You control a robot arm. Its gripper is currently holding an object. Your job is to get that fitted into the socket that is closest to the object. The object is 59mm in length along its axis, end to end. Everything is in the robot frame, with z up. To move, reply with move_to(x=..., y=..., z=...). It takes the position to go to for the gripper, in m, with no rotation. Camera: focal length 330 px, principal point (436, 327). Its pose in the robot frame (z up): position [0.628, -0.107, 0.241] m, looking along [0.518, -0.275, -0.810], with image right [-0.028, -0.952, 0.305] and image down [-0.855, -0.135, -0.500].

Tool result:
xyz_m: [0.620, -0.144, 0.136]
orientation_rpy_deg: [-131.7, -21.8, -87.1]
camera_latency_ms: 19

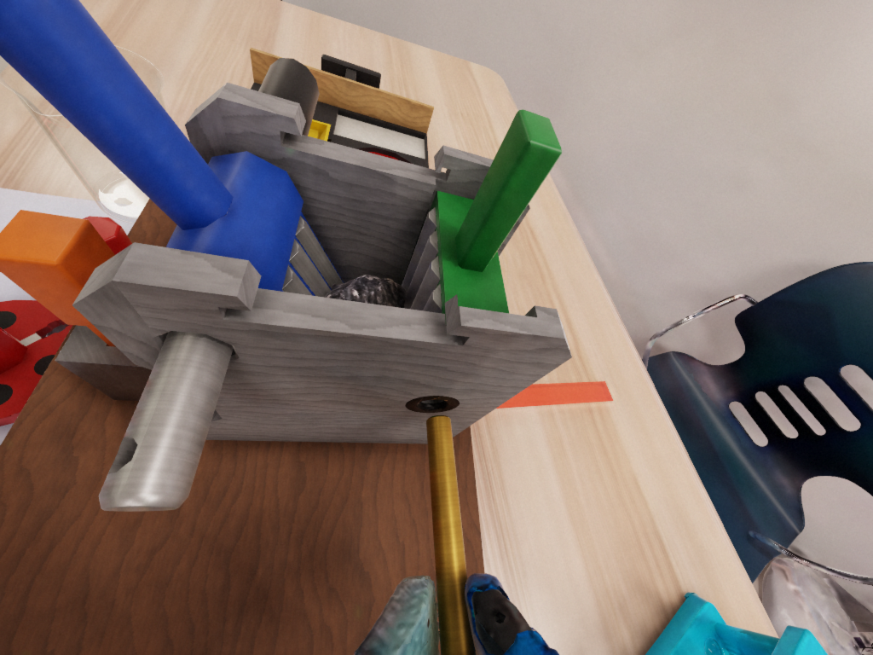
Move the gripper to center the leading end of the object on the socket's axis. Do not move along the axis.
move_to(x=0.620, y=-0.142, z=0.136)
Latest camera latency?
19 ms
